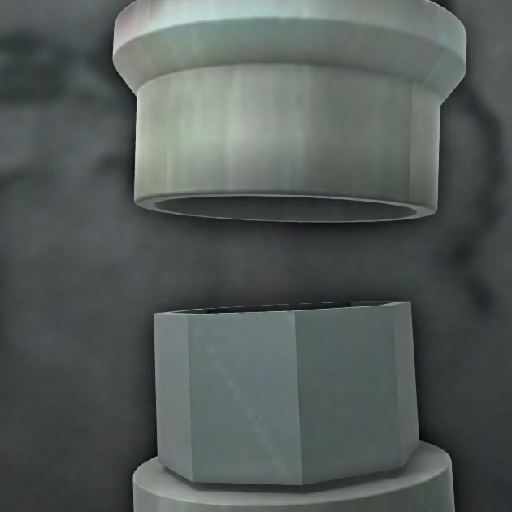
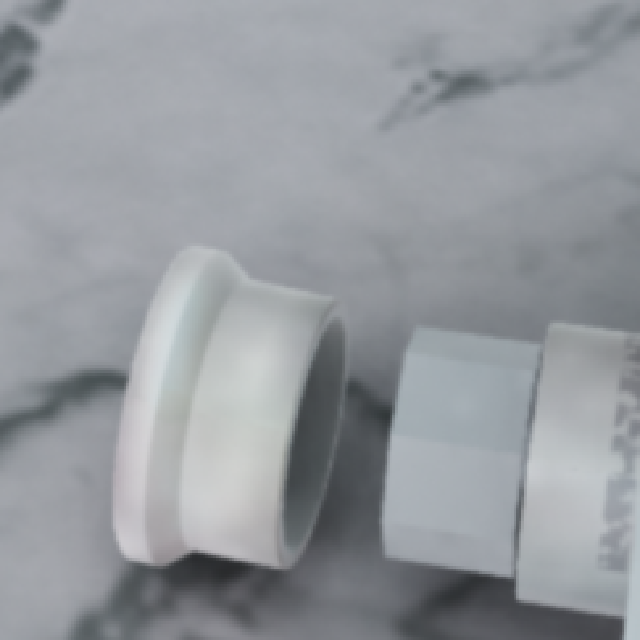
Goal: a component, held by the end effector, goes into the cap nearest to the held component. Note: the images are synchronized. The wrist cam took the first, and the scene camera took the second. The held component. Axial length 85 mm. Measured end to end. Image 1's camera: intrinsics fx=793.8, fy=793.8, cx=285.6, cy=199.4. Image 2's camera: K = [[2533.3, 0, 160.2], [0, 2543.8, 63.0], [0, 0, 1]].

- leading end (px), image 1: (283, 306)
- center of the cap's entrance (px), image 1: (285, 210)
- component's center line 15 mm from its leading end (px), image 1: (292, 472)
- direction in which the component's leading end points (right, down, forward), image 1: [-0.05, -0.99, 0.11]
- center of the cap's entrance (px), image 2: (315, 433)
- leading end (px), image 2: (400, 440)
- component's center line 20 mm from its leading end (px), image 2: (592, 469)
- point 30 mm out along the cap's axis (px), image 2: (597, 494)
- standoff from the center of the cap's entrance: 9 mm
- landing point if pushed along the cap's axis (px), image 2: (315, 422)
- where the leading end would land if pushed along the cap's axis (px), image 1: (286, 209)

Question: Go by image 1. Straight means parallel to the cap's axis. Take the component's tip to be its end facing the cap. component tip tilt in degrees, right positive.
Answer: -4.5

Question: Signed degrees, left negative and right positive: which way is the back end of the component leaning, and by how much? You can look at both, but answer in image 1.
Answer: +4.5°

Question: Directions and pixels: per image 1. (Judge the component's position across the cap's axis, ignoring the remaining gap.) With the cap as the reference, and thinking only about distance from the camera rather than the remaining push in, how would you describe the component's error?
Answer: Closer to the camera than the target

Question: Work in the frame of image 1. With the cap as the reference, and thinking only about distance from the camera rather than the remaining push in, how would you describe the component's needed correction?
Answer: Further from the camera

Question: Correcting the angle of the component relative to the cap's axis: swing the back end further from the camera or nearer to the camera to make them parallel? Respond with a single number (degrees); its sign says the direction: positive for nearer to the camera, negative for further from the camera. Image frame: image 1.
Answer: -0.3
